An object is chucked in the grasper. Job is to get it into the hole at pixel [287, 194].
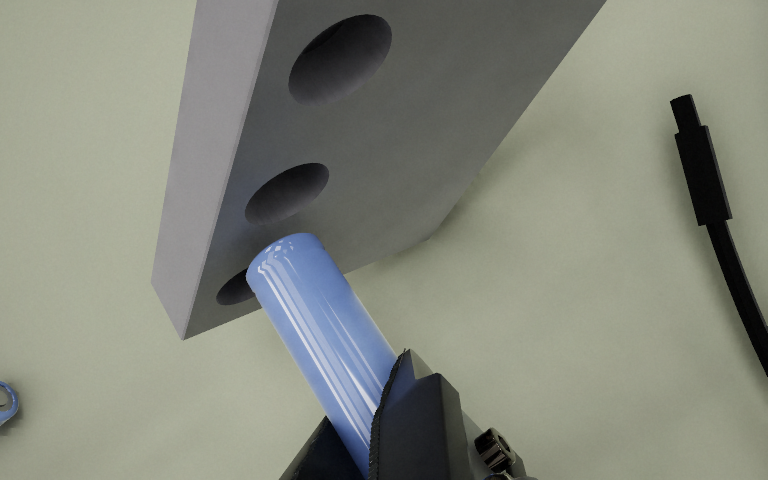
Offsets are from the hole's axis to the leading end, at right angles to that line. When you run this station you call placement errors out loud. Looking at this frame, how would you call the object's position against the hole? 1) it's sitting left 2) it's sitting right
1
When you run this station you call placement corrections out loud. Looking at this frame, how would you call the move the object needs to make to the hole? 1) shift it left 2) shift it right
2
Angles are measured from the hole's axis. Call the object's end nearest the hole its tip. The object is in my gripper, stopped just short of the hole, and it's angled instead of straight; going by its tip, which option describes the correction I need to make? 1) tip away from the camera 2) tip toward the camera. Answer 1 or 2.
2
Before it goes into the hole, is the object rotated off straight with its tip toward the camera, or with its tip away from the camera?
It's rotated with its tip away from the camera.
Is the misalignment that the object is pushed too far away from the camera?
Yes
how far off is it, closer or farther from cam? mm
farther, 13 mm
